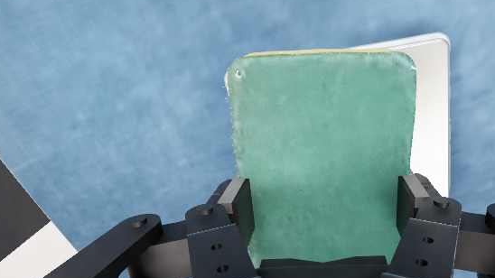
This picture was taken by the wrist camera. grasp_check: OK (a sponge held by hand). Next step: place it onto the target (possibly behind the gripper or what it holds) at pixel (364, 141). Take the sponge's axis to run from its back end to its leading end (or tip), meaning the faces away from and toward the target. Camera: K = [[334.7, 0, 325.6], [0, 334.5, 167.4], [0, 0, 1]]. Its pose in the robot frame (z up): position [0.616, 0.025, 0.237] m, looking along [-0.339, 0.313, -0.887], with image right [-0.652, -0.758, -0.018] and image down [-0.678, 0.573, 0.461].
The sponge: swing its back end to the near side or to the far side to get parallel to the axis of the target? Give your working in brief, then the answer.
If it were straight, the sponge would be seen about 28° from end-on
It's seen about 20° from end-on
Its back end leans 28 - 20 = 8° to the near side, so its leading end points to the far side
Answer: far side
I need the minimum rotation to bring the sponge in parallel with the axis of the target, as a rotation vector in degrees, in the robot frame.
[-5, -6, 0]
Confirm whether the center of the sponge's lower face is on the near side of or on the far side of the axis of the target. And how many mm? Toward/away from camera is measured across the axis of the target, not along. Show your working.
Leading end at (322, 170), target at (364, 141)
Gap along the axis ≈ 38.7 mm
Pushed straight on, it lands at (324, 139)
Its miss has a component of 5.8 px to the near side
Scale that way ≈ 1.59 px/mm
Offset = 5.8 / 1.59 = 3.6 mm
Answer: near side, 3.6 mm
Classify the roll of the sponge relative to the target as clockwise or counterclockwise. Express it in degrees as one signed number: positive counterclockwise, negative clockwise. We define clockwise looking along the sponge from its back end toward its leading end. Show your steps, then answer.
Across its leading end, its midline runs from (250, 172) to (396, 168)
Matched to the target, that would run from (251, 181) to (396, 159)
So it's rolled about 8° clockwise
Answer: -8
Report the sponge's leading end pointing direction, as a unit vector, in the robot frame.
[-0.11, 0.08, -0.99]
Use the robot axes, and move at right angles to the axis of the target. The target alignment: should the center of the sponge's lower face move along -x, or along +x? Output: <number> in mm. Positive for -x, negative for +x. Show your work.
Move right ≈ 23.0 mm, along [-0.57, -0.82, 0.00]
Move to the far side ≈ 3.7 mm, along [-0.82, 0.57, 0.00]
x: 23.0 × -0.57 + 3.7 × -0.82 = -16.1 mm
Answer: 16.1
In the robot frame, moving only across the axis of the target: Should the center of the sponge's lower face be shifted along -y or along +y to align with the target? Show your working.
Move right ≈ 23.0 mm, along [-0.57, -0.82, 0.00]
Move to the far side ≈ 3.7 mm, along [-0.82, 0.57, 0.00]
y: 23.0 × -0.82 + 3.7 × 0.57 = -16.8 mm
Answer: -y
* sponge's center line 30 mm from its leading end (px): (320, 196)
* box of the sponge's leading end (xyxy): [236, 46, 401, 267]
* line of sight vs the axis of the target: 24°
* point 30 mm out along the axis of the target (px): (369, 165)
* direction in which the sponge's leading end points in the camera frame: [0.02, -0.34, 0.94]
